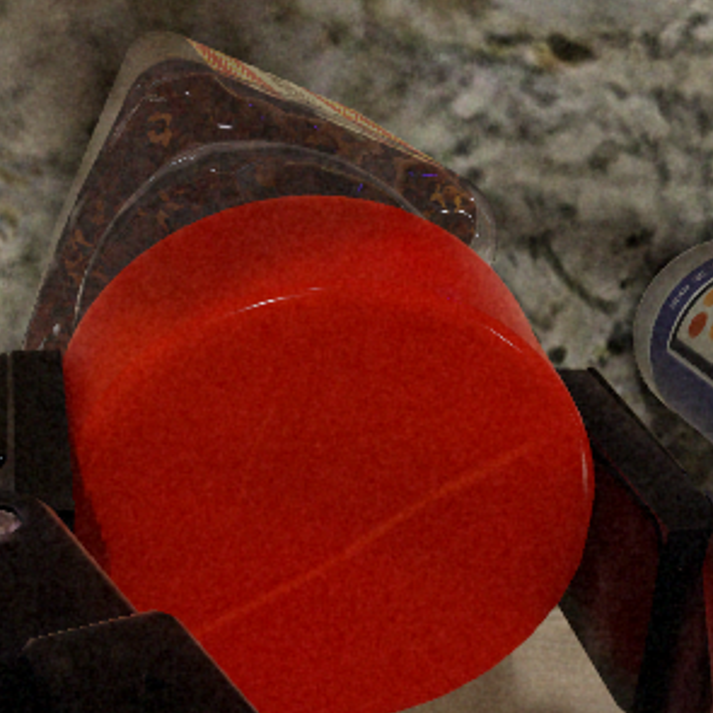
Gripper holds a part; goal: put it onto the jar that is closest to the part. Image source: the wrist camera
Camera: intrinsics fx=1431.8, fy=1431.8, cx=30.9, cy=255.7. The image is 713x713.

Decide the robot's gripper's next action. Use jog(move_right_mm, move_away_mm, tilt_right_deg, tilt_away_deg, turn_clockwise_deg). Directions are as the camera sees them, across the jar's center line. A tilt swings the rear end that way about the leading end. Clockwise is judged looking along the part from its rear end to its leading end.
jog(-0.1, -2.3, 1, -14, 0)
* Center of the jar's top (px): (278, 376)
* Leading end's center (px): (292, 414)
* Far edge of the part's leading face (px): (354, 596)
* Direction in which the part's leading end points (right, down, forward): [0.01, -0.43, 0.90]
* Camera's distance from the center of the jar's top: 17.7 cm
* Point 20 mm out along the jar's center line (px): (296, 429)
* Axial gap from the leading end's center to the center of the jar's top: 8.4 mm
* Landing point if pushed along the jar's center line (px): (285, 393)
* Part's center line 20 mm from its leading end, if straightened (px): (312, 475)
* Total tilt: 14°
